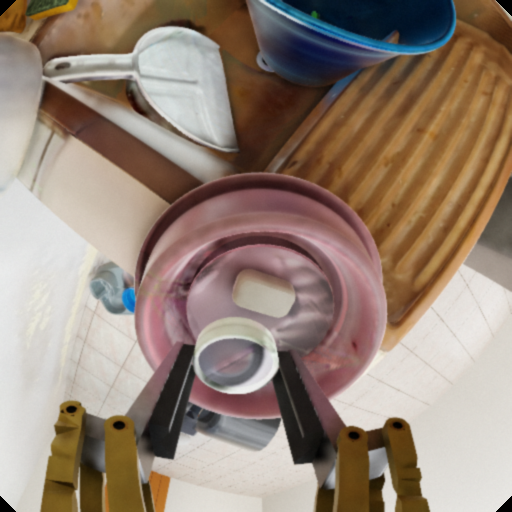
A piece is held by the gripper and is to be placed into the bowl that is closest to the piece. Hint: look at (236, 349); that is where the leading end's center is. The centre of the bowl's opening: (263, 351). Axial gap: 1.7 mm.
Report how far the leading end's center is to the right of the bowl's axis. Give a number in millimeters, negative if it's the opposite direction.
-16.6

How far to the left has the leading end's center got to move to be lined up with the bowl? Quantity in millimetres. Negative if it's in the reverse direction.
-16.6

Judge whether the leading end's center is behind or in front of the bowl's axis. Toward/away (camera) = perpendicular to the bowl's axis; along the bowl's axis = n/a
In front

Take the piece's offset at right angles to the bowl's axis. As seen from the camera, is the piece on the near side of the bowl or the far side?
near
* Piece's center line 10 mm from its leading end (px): (235, 360)
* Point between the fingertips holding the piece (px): (235, 361)
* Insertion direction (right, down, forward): [-0.02, -0.32, 0.95]
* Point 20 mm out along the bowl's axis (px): (265, 374)
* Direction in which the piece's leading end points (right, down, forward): [-0.05, -0.30, 0.95]
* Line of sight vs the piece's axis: 40°
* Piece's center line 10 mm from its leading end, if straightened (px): (235, 360)
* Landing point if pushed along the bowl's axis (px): (236, 347)
